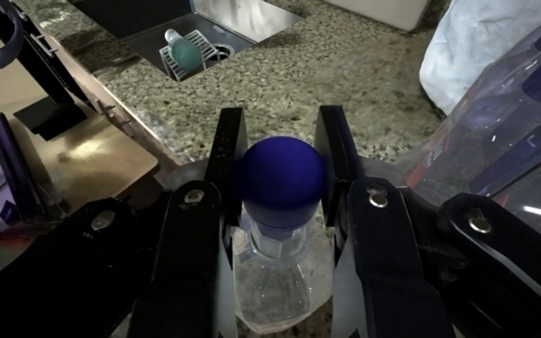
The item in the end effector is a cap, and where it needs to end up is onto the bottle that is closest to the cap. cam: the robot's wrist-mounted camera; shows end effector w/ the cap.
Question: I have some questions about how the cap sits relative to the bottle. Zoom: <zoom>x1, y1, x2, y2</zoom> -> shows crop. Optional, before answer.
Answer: <zoom>220, 140, 360, 280</zoom>
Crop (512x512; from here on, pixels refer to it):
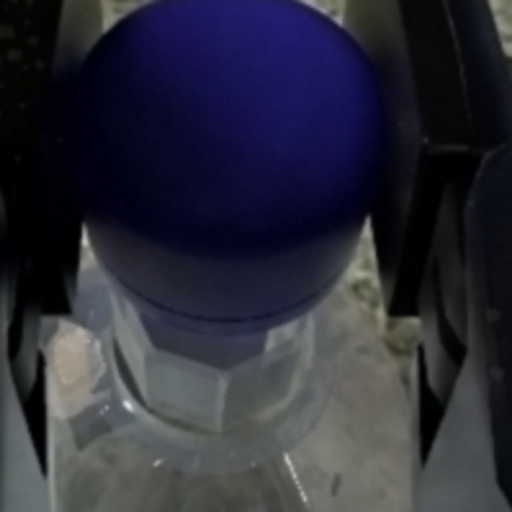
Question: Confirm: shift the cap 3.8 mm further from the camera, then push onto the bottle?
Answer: Not yet. That move goes the wrong way. Shift the cap 3.8 mm nearer to the camera. Then slide it straight on.
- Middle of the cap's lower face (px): (222, 205)
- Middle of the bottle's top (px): (216, 279)
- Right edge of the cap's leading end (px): (361, 216)
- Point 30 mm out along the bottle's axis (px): (228, 131)
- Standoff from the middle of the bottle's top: 10.4 mm
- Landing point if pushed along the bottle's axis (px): (218, 249)
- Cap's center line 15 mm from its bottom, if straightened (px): (229, 125)
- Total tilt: 1°
